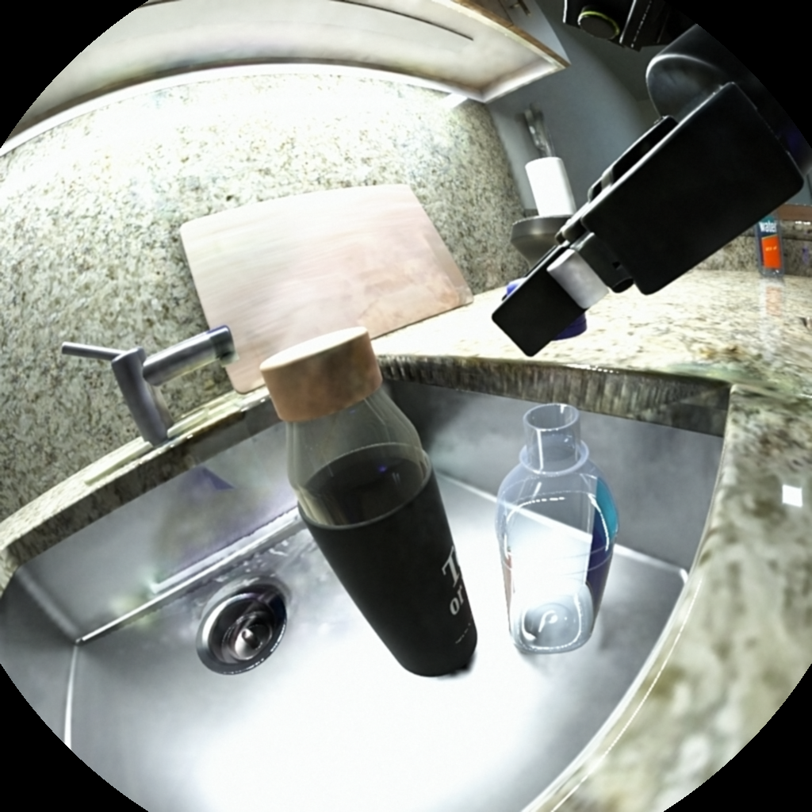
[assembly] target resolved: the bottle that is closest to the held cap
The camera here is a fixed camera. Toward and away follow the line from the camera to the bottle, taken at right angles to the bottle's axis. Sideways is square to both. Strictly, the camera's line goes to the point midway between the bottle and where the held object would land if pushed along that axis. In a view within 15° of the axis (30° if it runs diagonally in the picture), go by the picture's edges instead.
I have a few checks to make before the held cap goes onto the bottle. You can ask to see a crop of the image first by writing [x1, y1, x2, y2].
[470, 280, 670, 480]
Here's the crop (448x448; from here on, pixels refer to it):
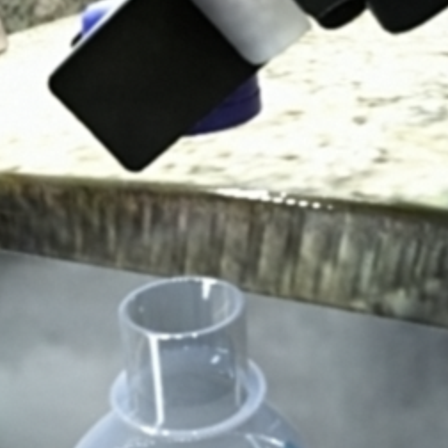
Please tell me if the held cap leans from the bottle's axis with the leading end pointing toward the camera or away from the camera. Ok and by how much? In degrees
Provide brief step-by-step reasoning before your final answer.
If it were straight, the held cap would be seen about 77° from end-on
It's seen about 75° from end-on
Its tail end leans 77 - 75 = 2° toward the camera, so its leading end points away from the camera
Answer: 2 degrees away
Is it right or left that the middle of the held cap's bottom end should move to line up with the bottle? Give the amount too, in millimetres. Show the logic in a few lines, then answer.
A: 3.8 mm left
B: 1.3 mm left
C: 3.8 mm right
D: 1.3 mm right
Leading end at [179, 114], bottle at [182, 305]
Gap along the axis ≈ 35.3 mm
Pushed straight on, it lands at [199, 289]
Its miss has a component of 18.8 px right
Scale that way ≈ 4.99 px/mm
Offset = 18.8 / 4.99 = 3.8 mm
Answer: A
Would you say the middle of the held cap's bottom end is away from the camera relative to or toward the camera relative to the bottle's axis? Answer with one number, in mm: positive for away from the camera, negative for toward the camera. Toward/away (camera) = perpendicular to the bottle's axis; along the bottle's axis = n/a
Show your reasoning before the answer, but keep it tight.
Leading end at [179, 114], bottle at [182, 305]
Gap along the axis ≈ 35.3 mm
Pushed straight on, it lands at [199, 289]
Its miss has a component of 14.9 px away from the camera
Scale that way ≈ 2.34 px/mm
Offset = 14.9 / 2.34 = 6.4 mm
Answer: +6.4
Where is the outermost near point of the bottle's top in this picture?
[183, 339]
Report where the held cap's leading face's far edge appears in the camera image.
[175, 95]
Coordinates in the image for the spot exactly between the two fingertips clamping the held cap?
[96, 102]
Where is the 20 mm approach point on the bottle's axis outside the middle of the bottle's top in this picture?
[171, 207]
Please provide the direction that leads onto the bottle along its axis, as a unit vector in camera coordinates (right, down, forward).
[0.26, 0.90, 0.36]
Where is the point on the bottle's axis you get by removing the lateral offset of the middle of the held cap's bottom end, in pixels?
[160, 125]
